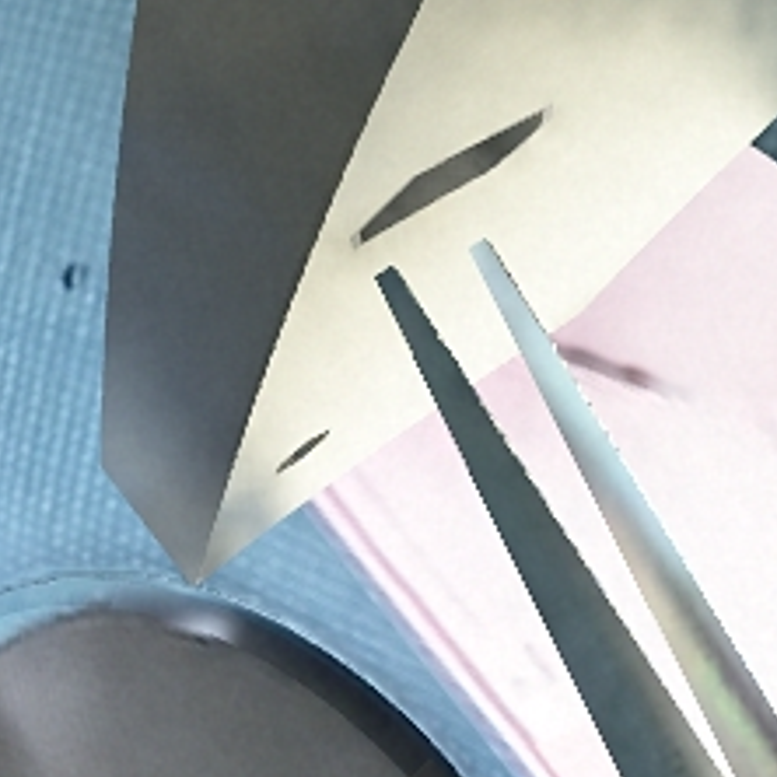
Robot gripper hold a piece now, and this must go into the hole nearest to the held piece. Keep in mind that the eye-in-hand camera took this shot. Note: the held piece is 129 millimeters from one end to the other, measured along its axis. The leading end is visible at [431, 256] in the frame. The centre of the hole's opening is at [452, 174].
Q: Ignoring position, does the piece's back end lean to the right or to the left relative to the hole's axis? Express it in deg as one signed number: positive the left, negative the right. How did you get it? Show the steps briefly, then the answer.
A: Leading end at [431, 256]
30 mm back along its center line: [631, 602]
If it were straight, that would be at [673, 581]
The difference has a component of 42.3 px to the left
At about 14.42 px/mm, that's 42.3 / 14.42 = 2.9 mm
Its back end leans asin(2.9 / 30) = 6° that way, so its leading end points to the right
=> 6

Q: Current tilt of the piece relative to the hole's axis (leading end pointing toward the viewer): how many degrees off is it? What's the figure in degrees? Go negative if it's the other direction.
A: -15

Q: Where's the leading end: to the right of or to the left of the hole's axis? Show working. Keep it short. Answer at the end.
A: Leading end at [431, 256], hole at [452, 174]
Gap along the axis ≈ 4.2 mm
Pushed straight in, it lands at [398, 212]
Its miss has a component of 66.3 px to the left
Scale that way ≈ 14.29 px/mm
Offset = 66.3 / 14.29 = 4.6 mm
=> left
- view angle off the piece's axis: 63°
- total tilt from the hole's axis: 16°
